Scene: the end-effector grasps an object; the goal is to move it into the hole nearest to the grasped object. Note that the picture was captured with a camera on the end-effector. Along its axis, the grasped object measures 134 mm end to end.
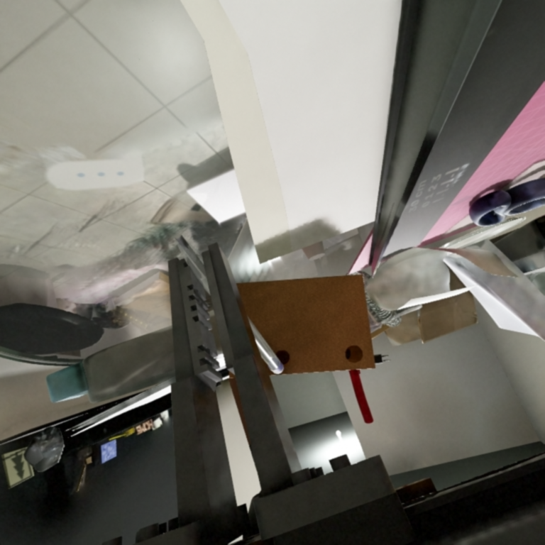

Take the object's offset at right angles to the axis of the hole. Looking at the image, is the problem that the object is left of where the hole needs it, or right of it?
It's left of it.

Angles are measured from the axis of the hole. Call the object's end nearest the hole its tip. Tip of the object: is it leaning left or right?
Right.

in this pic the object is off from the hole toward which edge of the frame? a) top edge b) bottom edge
b

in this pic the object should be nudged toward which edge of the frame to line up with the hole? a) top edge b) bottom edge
a

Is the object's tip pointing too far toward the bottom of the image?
Yes

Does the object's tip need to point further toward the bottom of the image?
No
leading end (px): [278, 368]
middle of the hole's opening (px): [282, 359]
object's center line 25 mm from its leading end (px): [267, 355]
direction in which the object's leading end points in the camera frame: [0.26, 0.55, 0.79]

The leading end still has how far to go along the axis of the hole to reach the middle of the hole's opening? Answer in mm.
Hard to tell from nearly end-on: about 0 to 16 mm. A look from the side would help.
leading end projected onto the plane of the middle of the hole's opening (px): [278, 367]
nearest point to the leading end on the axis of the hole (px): [282, 359]
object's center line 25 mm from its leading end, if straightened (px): [277, 370]
